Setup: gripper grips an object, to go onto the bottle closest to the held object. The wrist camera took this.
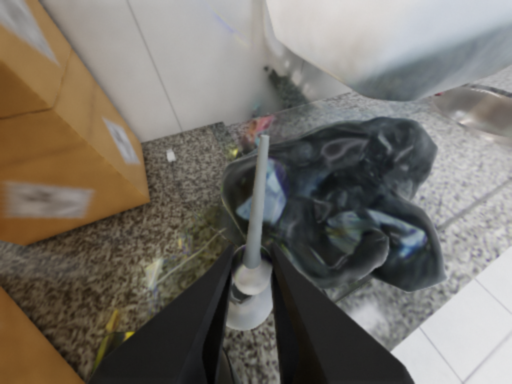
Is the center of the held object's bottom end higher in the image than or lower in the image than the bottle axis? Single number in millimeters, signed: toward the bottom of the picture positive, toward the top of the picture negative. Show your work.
Leading end at (251, 273), bottle at (240, 287)
Gap along the axis ≈ 12.4 mm
Pushed straight on, it lands at (251, 275)
Its miss has a component of 11.5 px toward the top of the picture
Scale that way ≈ 1.57 px/mm
Offset = 11.5 / 1.57 = 7.3 mm
=> -7.3
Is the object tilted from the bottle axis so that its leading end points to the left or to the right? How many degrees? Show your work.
Leading end at (251, 273)
50 mm back along its center line: (251, 235)
If it were straight, that would be at (250, 258)
The difference has a component of 0.9 px to the right
At about 2.28 px/mm, that's 0.9 / 2.28 = 0.4 mm
Its rear end leans asin(0.4 / 50) = 0° that way
=> 0 deg
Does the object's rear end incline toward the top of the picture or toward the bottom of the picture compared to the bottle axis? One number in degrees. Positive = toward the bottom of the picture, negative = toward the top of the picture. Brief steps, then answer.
Leading end at (251, 273)
50 mm back along its center line: (251, 235)
If it were straight, that would be at (250, 258)
The difference has a component of 23.0 px toward the top of the picture
At about 2.32 px/mm, that's 23.0 / 2.32 = 9.9 mm
Its rear end leans asin(9.9 / 50) = 11° that way, so its leading end points toward the bottom of the picture
=> -11
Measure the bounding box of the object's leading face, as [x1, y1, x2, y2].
[232, 255, 270, 295]
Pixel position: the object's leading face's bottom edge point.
(251, 295)
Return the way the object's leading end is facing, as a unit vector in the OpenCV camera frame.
[-0.02, 0.70, 0.72]
